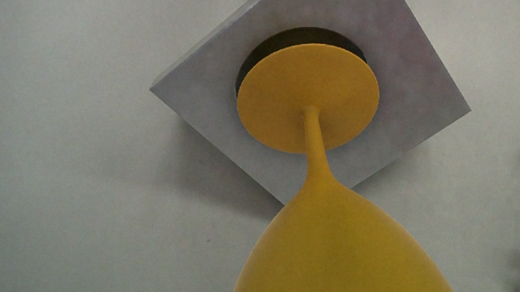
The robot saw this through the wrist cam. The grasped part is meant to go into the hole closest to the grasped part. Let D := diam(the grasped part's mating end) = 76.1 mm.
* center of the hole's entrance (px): [305, 94]
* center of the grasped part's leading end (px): [308, 103]
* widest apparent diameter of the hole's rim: 140 px
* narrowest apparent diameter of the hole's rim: 122 px
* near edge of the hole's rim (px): [287, 29]
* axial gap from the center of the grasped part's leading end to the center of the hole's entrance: 11.2 mm
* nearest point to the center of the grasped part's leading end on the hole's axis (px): [308, 104]
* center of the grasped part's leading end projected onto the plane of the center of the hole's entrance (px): [306, 94]
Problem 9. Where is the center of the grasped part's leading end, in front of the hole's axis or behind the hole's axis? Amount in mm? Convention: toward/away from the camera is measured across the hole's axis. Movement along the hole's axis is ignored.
in front, 0.1 mm
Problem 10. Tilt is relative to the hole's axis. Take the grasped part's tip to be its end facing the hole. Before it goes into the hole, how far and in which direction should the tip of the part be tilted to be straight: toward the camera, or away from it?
10.3° away from the camera
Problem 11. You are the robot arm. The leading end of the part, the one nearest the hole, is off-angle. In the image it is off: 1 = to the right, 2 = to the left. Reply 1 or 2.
1
